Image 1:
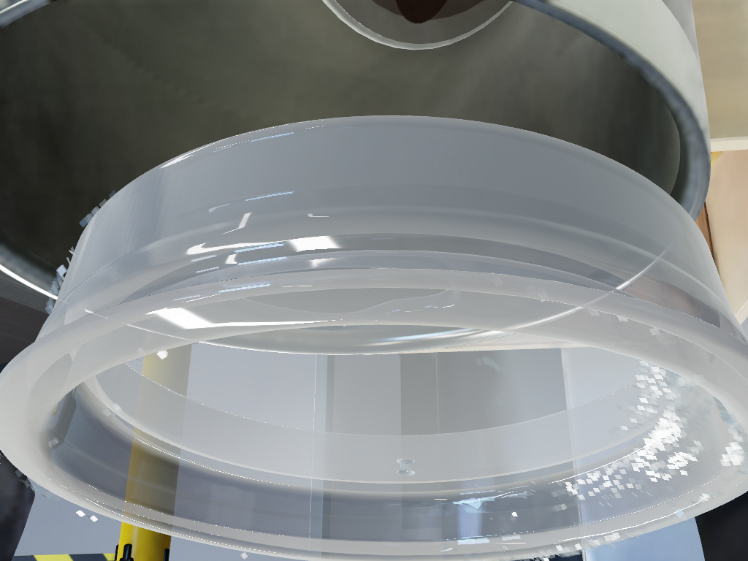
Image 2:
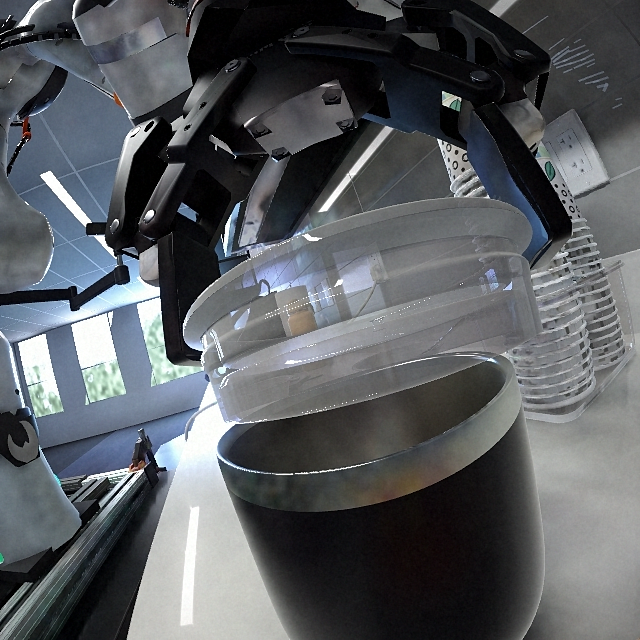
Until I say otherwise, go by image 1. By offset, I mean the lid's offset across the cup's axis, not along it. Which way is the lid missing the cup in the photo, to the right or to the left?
It's missing it to the right.
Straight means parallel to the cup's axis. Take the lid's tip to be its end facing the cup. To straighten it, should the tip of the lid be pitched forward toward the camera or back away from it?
The tip should be pitched forward toward the camera.
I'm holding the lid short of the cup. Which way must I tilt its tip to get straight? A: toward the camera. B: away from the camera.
A
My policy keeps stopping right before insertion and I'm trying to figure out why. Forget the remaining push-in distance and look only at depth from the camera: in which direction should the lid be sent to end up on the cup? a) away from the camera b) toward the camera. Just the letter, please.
b
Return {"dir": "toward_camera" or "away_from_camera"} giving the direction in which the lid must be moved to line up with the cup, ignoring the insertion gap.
{"dir": "toward_camera"}
